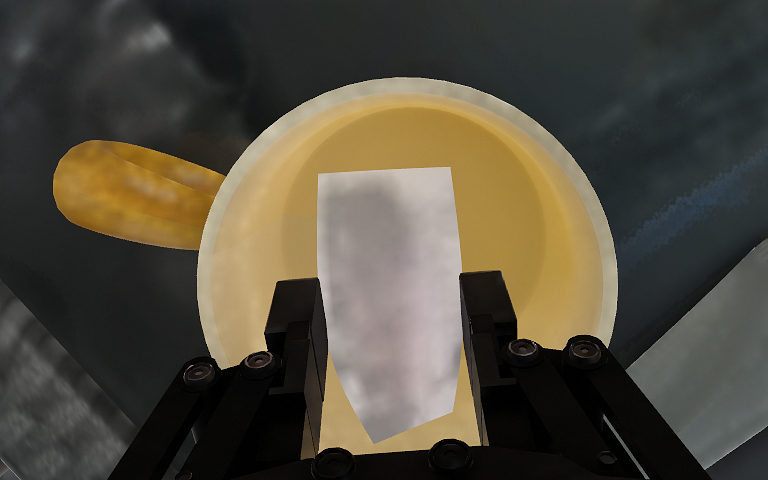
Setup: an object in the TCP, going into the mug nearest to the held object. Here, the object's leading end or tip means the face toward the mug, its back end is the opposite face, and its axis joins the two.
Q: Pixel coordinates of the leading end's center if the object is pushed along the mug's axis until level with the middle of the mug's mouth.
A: [393, 312]
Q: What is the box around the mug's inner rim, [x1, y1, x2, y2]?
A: [207, 92, 602, 477]
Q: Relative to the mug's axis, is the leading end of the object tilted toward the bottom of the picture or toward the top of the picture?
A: Down
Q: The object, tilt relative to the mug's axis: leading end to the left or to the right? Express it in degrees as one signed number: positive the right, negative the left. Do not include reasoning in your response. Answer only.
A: -2
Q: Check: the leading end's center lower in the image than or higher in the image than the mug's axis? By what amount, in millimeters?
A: Lower, 4 mm
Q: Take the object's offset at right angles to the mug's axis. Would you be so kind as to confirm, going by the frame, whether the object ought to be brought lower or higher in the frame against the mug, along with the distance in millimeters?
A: Higher, 4 mm
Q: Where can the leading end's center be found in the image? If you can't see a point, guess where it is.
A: [391, 322]
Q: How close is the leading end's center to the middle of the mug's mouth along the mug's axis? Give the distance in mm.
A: Hard to tell when looking along the axis: roughly 0 to 12 mm. A look from the side would help.
